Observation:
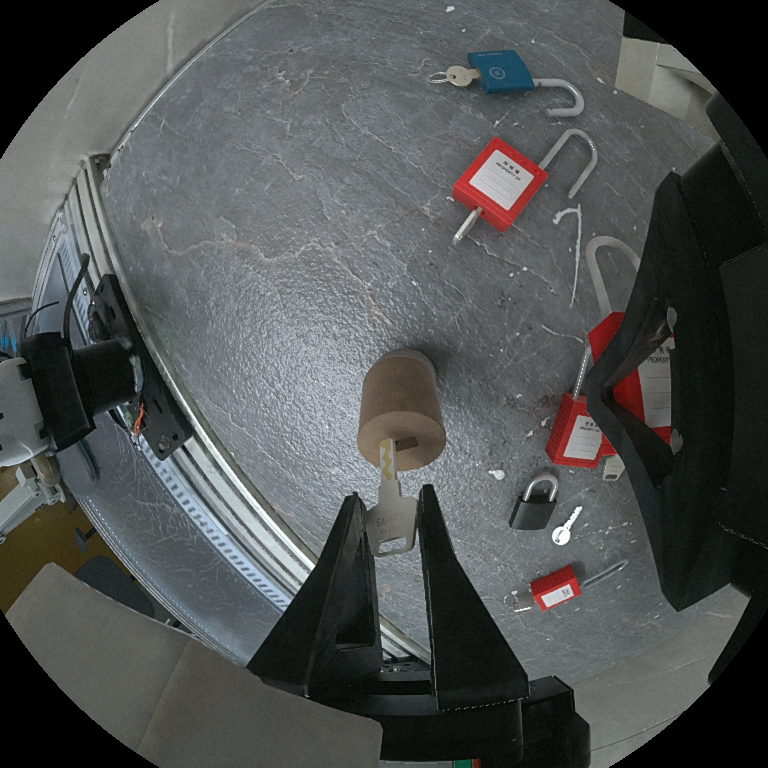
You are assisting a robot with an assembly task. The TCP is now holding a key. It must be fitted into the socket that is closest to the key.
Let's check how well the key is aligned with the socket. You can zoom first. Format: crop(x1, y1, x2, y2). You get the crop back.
crop(330, 410, 470, 550)
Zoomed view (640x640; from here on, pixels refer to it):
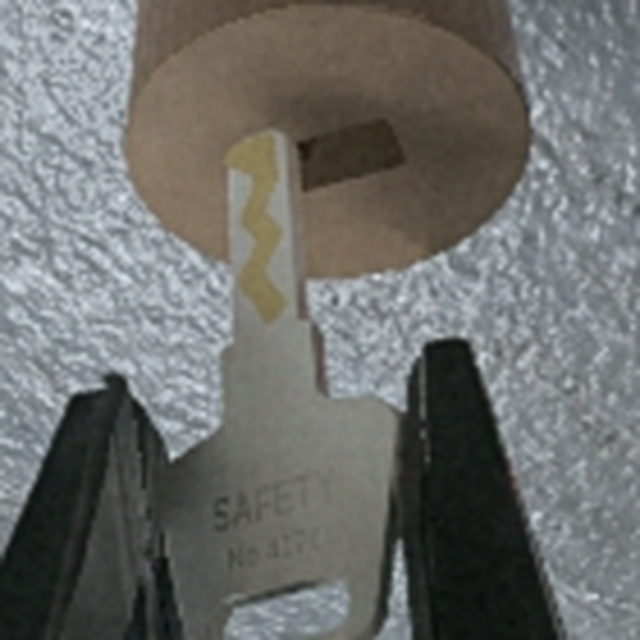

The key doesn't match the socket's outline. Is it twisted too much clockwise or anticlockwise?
anticlockwise

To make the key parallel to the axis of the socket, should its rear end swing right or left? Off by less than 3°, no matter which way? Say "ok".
ok

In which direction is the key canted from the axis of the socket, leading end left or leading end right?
Left

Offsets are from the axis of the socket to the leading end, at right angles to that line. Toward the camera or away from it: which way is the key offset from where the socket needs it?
Toward

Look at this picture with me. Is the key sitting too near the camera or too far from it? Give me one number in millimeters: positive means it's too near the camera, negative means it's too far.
+9.4 mm

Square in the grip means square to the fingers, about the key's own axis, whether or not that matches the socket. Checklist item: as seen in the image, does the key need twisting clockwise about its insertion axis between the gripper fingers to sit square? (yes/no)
Yes

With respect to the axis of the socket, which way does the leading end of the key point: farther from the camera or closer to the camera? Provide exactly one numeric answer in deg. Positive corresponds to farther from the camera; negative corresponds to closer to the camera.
-5

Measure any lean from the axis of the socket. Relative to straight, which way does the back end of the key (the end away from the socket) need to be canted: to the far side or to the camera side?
Camera side

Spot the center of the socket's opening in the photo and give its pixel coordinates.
[329, 159]

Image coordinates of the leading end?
[259, 139]

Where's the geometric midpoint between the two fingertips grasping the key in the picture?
[281, 407]

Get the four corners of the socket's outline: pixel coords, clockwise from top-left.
[248, 154], [386, 116], [409, 164], [275, 199]

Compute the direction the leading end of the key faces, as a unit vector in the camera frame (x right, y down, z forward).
[-0.03, -0.66, 0.75]

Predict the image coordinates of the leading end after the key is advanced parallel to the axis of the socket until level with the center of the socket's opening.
[259, 99]

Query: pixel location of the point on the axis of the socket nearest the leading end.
[331, 199]

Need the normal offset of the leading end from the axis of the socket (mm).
11.8
